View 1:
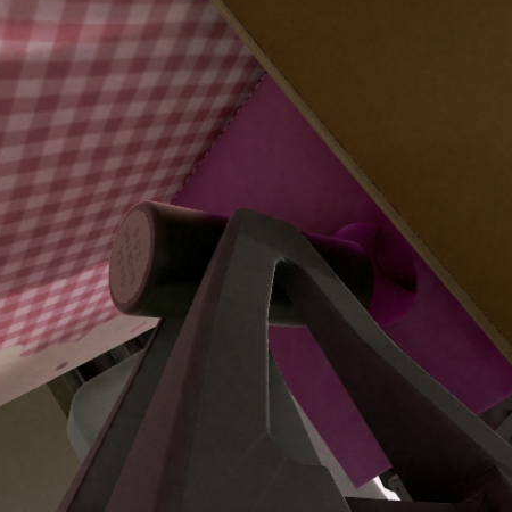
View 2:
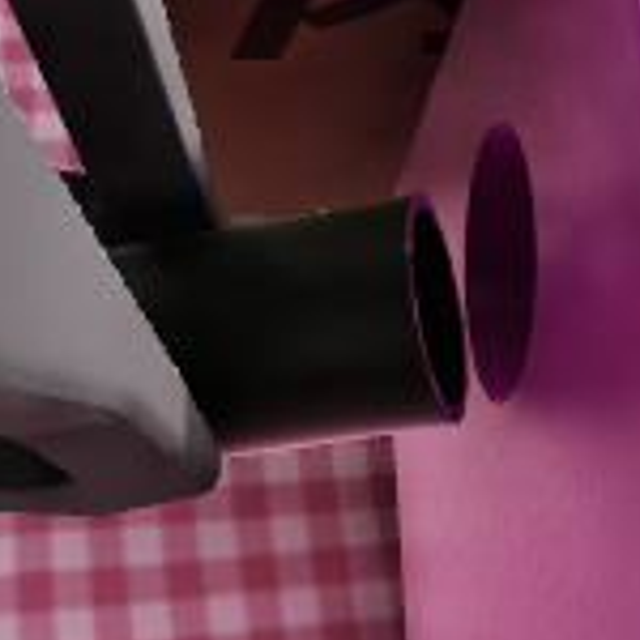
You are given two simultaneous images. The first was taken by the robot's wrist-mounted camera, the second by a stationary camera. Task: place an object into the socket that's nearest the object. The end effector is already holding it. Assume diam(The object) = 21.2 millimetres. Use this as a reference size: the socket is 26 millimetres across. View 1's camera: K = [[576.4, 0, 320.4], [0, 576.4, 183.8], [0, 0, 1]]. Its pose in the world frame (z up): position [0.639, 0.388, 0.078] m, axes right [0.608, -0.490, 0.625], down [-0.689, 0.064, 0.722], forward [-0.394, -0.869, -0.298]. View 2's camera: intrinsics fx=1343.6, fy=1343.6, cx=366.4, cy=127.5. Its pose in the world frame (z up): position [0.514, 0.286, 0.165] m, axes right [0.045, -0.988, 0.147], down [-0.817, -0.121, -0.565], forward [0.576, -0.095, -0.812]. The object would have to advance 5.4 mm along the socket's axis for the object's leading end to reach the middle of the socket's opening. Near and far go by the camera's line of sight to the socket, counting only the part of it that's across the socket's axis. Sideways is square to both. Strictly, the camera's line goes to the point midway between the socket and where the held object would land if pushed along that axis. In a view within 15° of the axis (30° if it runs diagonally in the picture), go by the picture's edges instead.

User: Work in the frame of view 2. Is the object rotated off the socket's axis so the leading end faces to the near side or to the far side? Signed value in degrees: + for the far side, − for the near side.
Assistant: -23.6
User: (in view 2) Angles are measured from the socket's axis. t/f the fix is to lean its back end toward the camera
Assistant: true
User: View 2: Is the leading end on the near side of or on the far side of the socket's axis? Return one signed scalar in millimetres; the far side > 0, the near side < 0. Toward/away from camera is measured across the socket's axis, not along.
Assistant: -0.2
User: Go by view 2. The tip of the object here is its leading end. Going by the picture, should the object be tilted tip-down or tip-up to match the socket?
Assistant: tip-down
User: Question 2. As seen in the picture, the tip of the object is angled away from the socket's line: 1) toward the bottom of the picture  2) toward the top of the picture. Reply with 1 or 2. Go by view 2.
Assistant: 2
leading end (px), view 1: [342, 284]
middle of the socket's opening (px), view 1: [367, 274]
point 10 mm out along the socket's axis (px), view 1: [346, 286]
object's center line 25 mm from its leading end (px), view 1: [257, 273]
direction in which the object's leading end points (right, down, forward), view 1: [0.75, 0.21, 0.63]
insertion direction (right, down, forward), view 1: [0.55, -0.14, 0.82]
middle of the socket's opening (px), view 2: [496, 260]
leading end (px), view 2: [439, 306]
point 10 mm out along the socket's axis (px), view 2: [389, 259]
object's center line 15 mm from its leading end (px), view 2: [284, 332]
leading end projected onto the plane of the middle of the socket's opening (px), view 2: [496, 307]
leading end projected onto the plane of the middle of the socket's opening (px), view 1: [353, 278]
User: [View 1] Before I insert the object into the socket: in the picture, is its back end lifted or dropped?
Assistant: Lifted
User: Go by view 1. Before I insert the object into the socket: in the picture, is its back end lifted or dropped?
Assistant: Lifted
